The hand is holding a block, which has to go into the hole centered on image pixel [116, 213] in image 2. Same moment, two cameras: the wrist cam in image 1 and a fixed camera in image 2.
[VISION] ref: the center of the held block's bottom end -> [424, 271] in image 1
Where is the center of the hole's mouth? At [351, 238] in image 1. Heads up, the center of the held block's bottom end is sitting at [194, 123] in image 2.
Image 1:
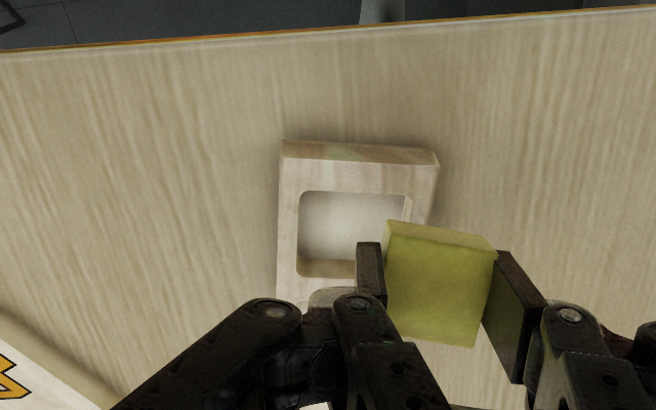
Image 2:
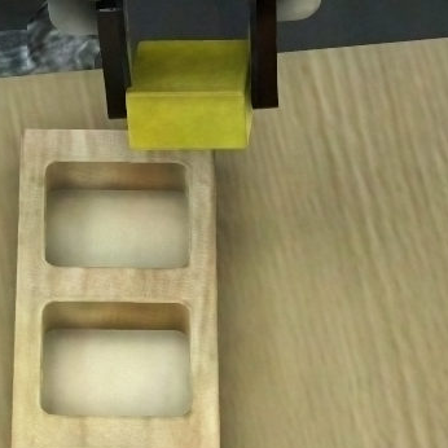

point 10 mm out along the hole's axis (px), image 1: [353, 255]
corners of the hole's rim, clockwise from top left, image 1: [299, 189], [414, 195], [397, 281], [294, 277]
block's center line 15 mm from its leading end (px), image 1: [432, 290]
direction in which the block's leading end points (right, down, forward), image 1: [0.02, -0.25, 0.97]
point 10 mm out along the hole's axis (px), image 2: [116, 188]
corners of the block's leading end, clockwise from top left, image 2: [142, 96], [257, 95], [247, 150], [129, 151]
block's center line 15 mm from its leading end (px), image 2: [190, 73]
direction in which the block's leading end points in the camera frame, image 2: [0.08, 0.85, 0.53]
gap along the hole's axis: 27.6 mm
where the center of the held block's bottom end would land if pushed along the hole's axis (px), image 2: [191, 192]
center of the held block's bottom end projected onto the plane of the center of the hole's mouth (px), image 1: [410, 222]
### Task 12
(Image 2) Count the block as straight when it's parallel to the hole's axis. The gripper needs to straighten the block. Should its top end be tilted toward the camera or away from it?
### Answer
toward
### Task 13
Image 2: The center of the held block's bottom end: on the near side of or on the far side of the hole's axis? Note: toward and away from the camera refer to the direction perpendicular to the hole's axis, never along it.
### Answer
far side
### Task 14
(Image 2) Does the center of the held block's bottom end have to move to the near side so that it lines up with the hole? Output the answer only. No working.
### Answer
yes
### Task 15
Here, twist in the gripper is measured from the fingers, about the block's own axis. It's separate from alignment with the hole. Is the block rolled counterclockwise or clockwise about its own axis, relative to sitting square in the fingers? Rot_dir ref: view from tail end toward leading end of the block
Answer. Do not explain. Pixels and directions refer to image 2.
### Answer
clockwise
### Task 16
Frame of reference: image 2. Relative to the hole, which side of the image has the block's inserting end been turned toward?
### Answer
Right
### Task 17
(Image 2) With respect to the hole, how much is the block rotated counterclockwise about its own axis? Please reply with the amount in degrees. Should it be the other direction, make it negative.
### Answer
-6
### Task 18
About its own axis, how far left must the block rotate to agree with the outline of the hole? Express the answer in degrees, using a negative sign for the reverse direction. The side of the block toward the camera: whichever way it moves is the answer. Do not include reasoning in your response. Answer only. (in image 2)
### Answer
-6
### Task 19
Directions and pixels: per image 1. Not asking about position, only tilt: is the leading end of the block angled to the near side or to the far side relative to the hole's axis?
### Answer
far side
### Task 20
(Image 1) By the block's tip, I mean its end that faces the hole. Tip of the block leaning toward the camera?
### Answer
No
